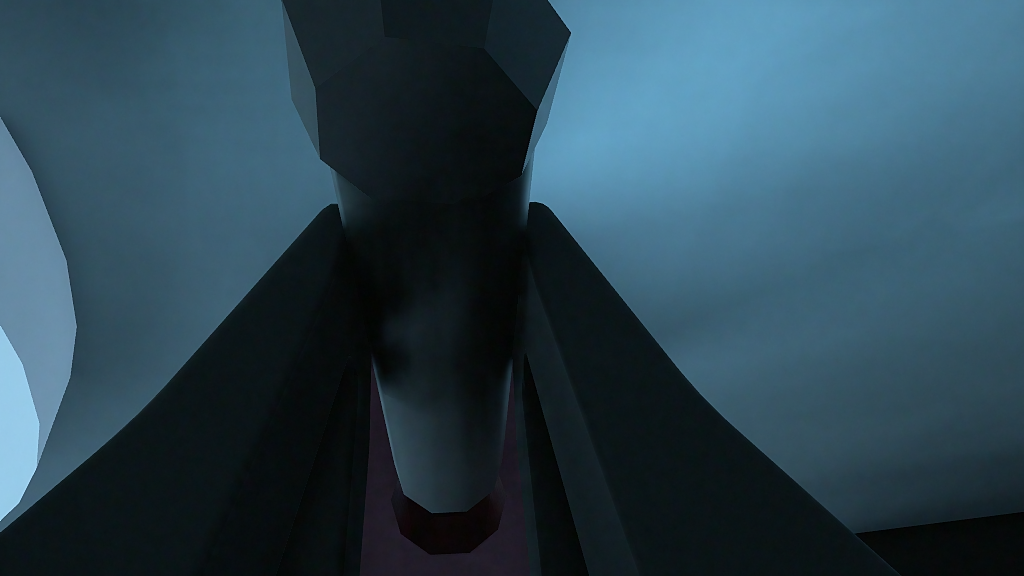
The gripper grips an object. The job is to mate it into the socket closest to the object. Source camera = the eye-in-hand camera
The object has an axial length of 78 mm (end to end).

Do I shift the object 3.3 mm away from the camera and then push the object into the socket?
Yes. It's already straight, so go ahead.
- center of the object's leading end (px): (448, 461)
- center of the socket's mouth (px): (449, 497)
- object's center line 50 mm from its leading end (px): (441, 240)
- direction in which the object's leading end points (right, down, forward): [-0.06, 0.60, 0.80]
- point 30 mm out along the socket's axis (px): (449, 422)
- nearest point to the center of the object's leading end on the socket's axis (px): (449, 440)
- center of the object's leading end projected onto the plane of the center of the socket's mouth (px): (448, 515)
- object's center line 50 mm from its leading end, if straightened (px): (448, 237)
